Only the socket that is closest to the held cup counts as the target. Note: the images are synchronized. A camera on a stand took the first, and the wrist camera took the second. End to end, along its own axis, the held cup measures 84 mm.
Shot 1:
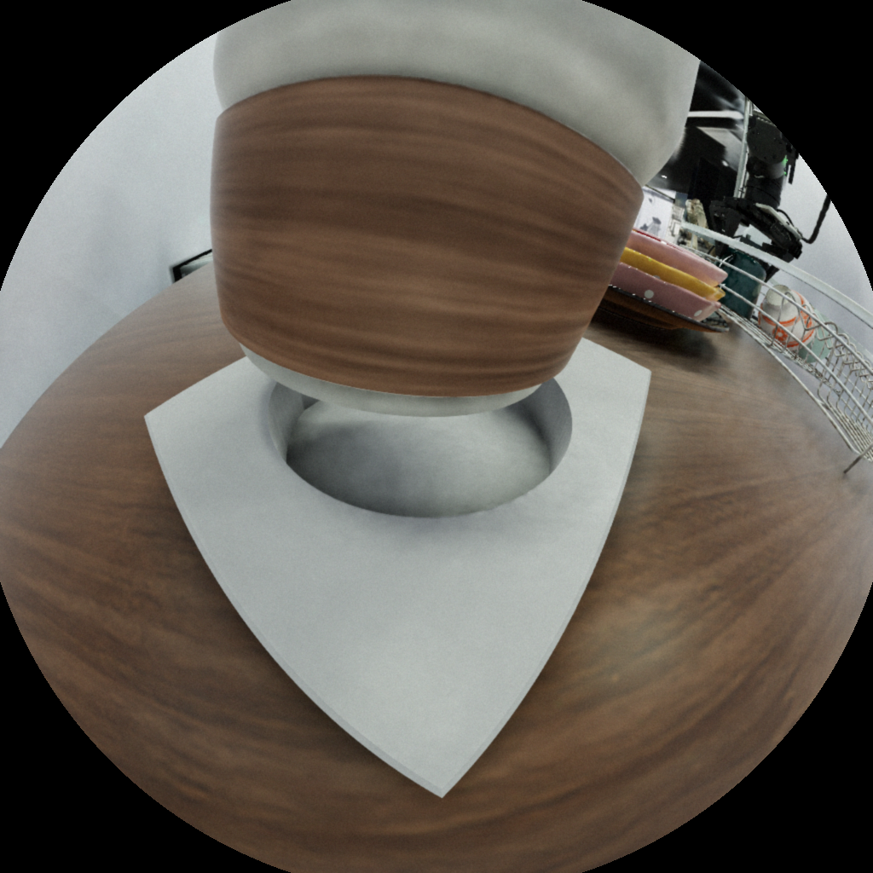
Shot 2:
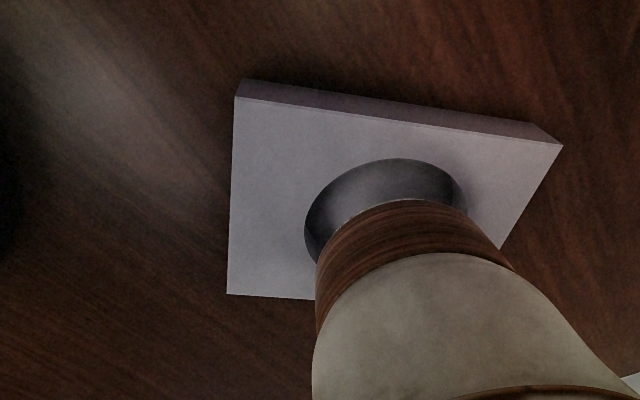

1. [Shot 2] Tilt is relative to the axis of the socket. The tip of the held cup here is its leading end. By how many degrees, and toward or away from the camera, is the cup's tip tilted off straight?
8 degrees, away from the camera.
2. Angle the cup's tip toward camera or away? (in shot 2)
toward
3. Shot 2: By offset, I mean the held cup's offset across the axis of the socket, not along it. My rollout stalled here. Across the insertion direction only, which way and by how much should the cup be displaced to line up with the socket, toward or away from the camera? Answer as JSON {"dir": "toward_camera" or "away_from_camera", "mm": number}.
{"dir": "toward_camera", "mm": 6}
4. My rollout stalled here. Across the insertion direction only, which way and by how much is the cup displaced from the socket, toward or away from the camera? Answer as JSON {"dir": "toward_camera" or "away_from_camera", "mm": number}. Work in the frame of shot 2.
{"dir": "away_from_camera", "mm": 6}
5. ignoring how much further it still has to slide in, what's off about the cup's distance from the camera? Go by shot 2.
it's too far
